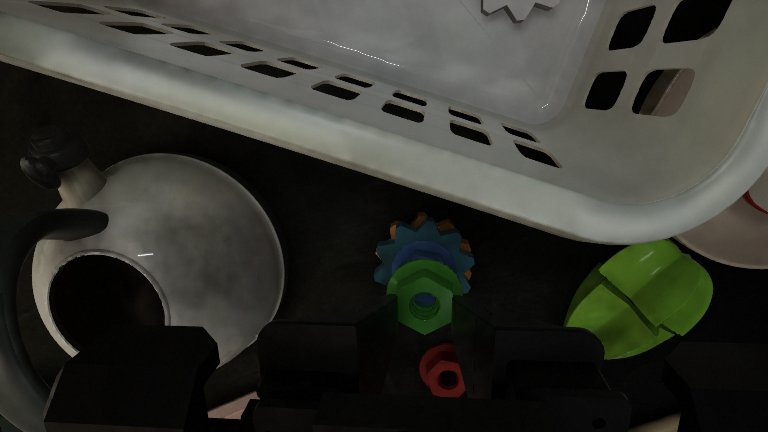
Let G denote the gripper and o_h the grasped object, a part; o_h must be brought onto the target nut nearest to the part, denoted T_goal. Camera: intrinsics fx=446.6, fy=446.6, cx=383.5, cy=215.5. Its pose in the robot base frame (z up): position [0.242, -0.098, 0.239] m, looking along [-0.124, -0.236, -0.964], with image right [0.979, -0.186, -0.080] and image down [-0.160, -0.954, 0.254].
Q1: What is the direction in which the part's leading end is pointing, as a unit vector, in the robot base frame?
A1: [0.02, 0.02, -1.00]
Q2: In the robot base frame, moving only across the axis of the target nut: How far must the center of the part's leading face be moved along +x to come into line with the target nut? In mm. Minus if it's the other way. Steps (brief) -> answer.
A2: Move right ≈ -0.2 mm, along [0.99, -0.15, 0.00]
Move farther from the camera ≈ 2.9 mm, along [-0.15, -0.99, 0.00]
x: -0.2 × 0.99 + 2.9 × -0.15 = -0.6 mm
=> -0.6
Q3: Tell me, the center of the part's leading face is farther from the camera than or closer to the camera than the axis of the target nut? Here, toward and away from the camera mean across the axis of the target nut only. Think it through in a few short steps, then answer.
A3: Leading end at x=424, y=293, target nut at x=423, y=280
Gap along the axis ≈ 22.5 mm
Pushed straight on, it lands at x=424, y=274
Its miss has a component of 5.5 px closer to the camera
Scale that way ≈ 1.87 px/mm
Offset = 5.5 / 1.87 = 2.9 mm
=> Closer
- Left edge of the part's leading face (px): x=386, y=293
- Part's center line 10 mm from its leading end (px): x=424, y=303
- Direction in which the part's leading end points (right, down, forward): [0.09, -0.27, 0.96]
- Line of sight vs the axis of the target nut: 23°
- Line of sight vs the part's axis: 26°
